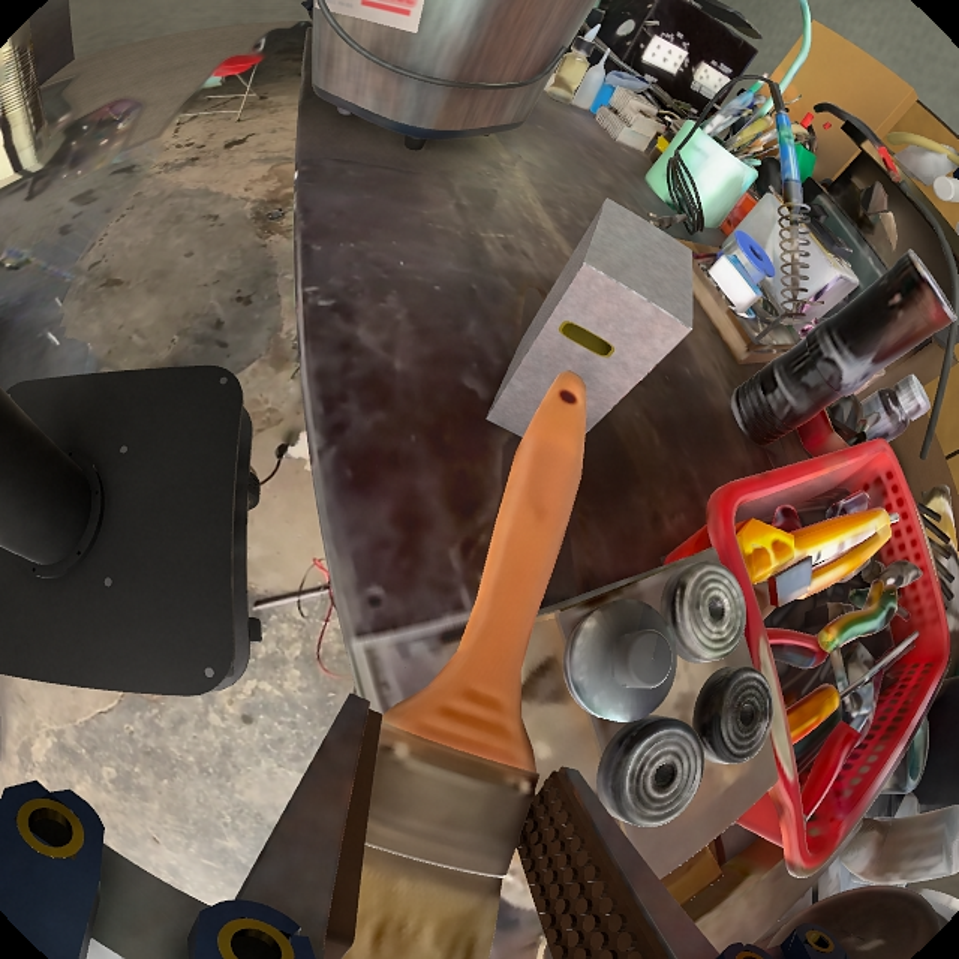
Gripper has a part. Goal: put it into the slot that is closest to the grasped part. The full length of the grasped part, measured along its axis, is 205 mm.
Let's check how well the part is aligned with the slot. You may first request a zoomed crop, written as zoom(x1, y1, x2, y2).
zoom(410, 240, 700, 530)
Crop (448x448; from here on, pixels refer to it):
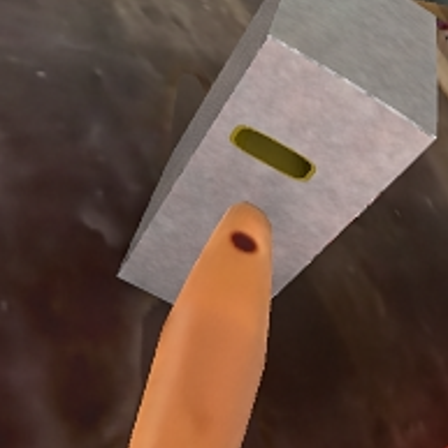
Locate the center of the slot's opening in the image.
[273, 153]
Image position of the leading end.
[251, 209]
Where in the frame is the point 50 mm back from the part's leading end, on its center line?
[208, 366]
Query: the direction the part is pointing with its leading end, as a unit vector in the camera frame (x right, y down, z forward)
[0.30, -0.75, 0.58]
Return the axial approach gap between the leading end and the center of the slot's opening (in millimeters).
18.9 mm
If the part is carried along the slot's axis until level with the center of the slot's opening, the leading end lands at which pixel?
[266, 159]
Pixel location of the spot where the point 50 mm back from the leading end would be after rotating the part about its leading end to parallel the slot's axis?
[194, 383]
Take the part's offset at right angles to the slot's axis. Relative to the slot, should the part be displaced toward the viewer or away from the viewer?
Toward the viewer
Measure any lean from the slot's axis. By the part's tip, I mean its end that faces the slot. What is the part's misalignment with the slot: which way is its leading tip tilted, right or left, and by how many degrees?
Left, 2 degrees
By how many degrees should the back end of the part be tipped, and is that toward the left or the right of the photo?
2°, toward the left.
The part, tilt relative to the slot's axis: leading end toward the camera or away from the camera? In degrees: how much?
away, 8°
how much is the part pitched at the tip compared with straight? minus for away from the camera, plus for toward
-8°
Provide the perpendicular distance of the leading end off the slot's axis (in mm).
2.9 mm
